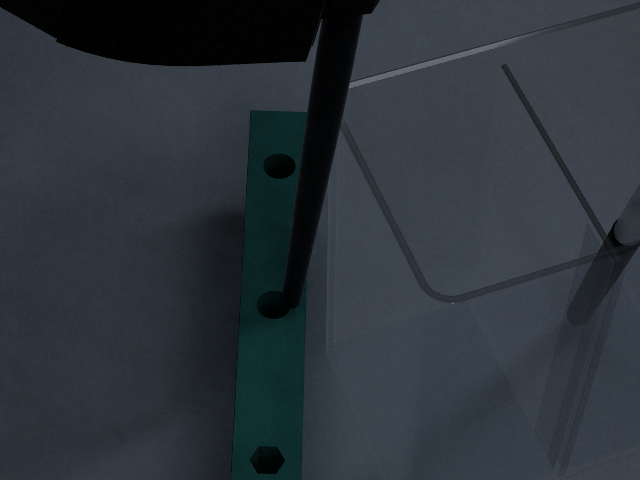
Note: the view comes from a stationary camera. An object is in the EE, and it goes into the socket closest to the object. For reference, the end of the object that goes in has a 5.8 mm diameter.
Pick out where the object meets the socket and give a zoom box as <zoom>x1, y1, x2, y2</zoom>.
<zoom>230, 230, 350, 350</zoom>
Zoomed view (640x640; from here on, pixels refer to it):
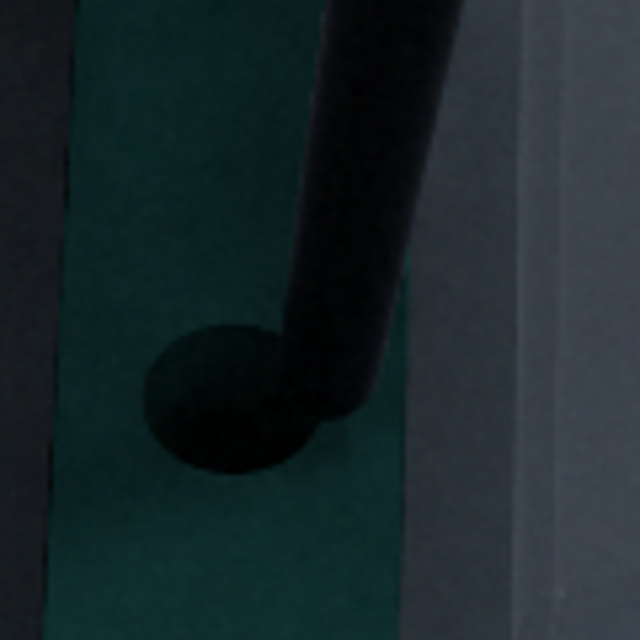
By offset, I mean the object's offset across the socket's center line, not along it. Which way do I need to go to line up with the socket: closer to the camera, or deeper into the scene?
Deeper into the scene.
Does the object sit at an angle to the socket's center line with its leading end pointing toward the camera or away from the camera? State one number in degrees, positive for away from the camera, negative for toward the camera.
1.9
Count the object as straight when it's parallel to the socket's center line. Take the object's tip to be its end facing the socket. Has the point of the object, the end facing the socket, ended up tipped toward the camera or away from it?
Away from it
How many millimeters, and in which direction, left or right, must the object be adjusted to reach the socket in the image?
3.9 mm, left
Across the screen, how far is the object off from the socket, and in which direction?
3.9 mm to the right
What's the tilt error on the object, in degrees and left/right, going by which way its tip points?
4.8° left
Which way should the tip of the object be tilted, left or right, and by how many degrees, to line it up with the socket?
Right, 4.8 degrees
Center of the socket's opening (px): (233, 398)
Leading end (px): (322, 397)
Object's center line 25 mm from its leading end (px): (379, 78)
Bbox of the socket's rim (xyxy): [141, 323, 324, 474]
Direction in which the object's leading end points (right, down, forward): [-0.11, 0.56, 0.82]
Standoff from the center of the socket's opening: 3.0 mm
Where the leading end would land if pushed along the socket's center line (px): (321, 435)
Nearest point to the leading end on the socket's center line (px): (233, 359)
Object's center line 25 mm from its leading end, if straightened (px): (330, 59)
